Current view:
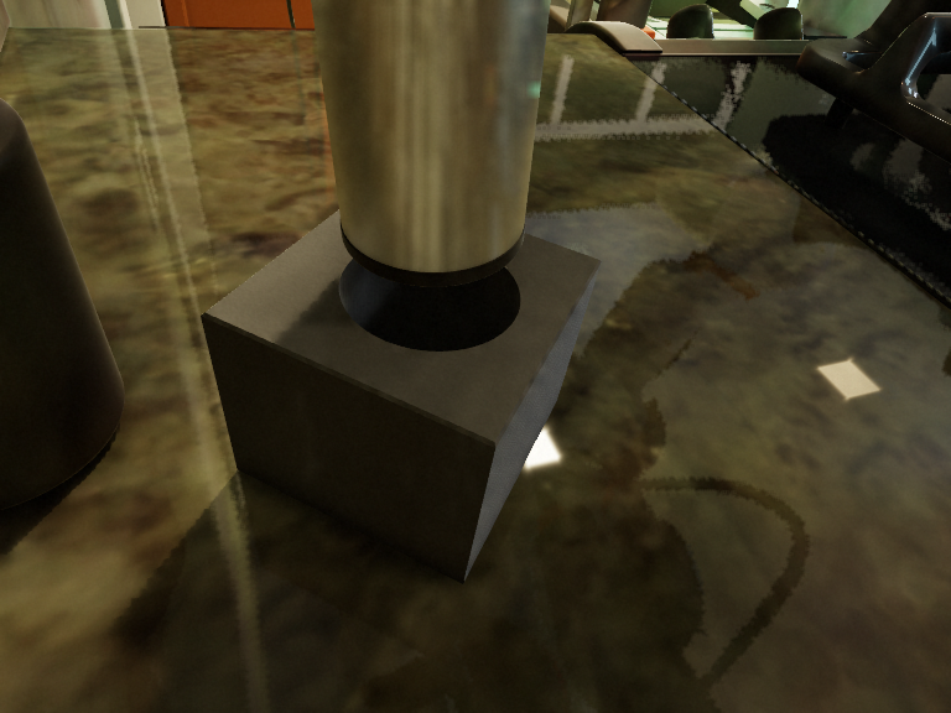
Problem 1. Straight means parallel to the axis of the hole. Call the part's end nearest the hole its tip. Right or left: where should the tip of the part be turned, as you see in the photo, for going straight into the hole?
left
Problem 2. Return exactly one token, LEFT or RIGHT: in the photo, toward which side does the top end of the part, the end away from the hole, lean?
LEFT
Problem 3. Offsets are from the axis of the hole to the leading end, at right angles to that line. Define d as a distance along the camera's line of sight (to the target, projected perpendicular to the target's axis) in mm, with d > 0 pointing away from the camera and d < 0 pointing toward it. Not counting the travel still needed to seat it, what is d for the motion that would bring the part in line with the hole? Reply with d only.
-2.0
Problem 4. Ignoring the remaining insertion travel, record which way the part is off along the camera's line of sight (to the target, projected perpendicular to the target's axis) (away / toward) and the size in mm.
Away, 2.0 mm
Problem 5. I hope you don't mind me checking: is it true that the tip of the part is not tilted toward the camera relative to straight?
Yes
